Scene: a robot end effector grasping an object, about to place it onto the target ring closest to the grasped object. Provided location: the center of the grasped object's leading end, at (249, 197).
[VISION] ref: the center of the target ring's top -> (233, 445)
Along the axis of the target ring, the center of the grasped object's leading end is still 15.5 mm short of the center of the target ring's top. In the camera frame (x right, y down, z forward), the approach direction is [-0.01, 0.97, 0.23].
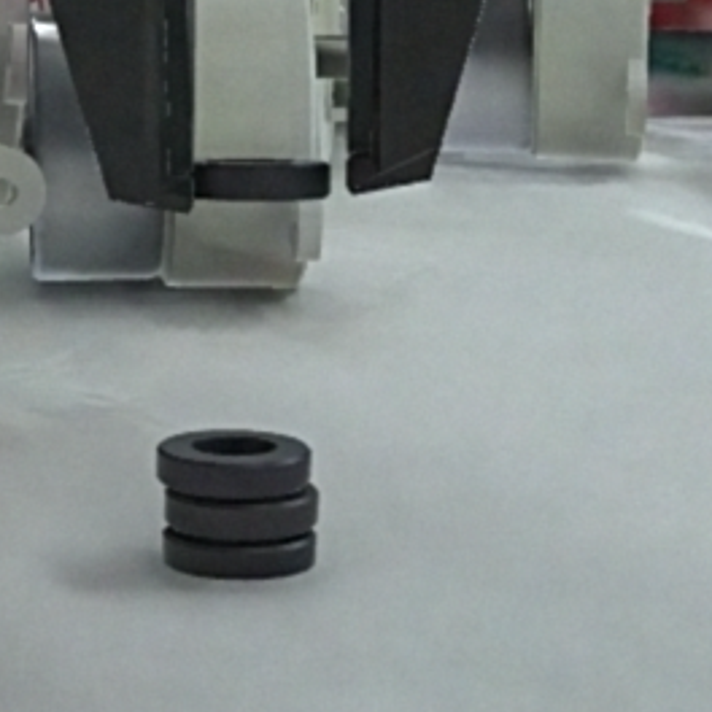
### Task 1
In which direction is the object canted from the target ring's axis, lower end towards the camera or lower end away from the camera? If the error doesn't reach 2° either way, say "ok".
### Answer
towards

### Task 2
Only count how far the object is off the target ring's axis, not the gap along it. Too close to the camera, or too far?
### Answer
Too close.
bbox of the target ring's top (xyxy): [155, 428, 311, 463]
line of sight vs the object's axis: 87°
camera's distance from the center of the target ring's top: 19.0 cm
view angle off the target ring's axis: 77°
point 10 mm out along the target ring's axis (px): (236, 282)
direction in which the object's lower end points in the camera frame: [-0.01, 0.99, 0.13]
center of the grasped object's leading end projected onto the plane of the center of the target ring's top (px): (245, 454)
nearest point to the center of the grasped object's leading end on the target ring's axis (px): (237, 191)
